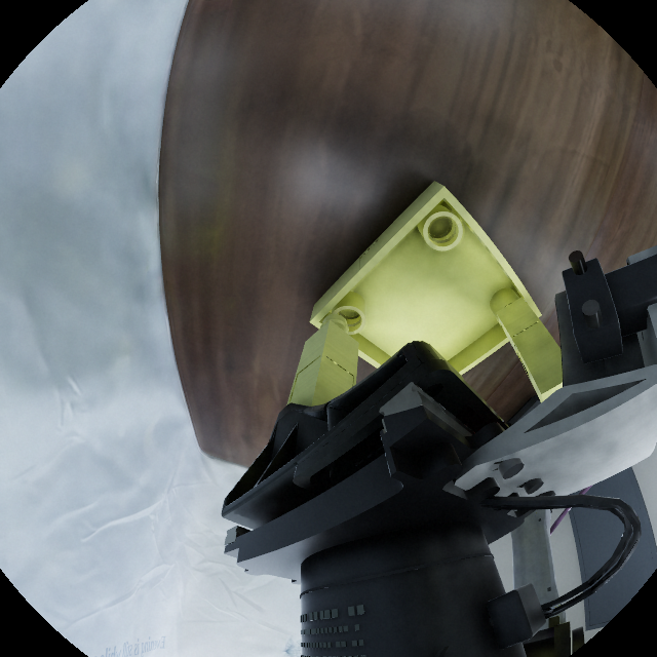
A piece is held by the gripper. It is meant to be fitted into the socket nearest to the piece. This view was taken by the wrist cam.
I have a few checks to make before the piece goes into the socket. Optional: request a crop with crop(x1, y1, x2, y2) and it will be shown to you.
crop(280, 270, 420, 410)
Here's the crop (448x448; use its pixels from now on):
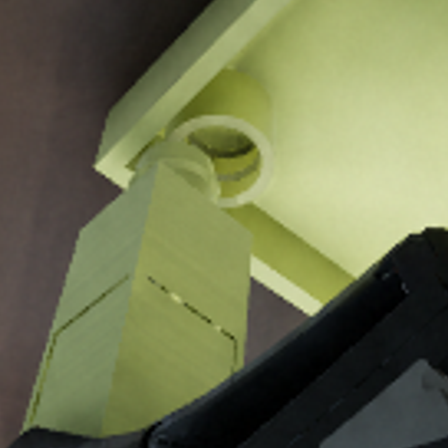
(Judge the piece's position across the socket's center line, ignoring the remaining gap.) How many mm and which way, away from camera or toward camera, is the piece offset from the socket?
4.9 mm toward the camera.
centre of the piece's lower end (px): (176, 171)
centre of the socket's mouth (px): (217, 163)
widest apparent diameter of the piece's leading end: 78 px
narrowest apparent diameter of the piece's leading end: 62 px
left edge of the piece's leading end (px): (137, 166)
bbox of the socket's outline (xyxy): [173, 126, 262, 198]
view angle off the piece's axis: 36°
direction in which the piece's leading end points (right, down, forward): [0.13, -0.59, 0.80]
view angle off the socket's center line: 35°
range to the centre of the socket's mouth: 25.1 cm
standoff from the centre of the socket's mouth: 1.26 cm
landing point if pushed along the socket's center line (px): (180, 144)
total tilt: 1°
